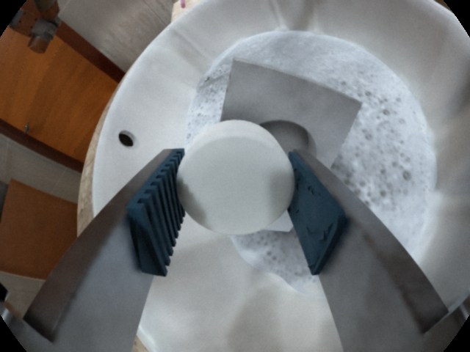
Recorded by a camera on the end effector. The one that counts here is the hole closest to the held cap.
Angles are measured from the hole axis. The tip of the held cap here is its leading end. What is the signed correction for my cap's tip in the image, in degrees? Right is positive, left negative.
3°
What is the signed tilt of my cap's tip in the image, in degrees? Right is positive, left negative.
-3°
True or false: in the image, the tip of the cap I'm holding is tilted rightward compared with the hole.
False
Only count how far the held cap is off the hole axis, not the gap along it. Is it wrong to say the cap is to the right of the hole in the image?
Yes
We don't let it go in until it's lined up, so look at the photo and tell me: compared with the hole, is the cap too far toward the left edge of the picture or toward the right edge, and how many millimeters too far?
Toward the left edge, 19 mm
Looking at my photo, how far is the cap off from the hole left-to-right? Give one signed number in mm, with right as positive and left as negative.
-19 mm
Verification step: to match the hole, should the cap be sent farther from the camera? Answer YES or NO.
YES
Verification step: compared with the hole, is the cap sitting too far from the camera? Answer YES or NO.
NO
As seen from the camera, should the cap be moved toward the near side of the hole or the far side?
far
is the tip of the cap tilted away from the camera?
yes
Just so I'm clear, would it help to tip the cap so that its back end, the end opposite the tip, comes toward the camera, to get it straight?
No
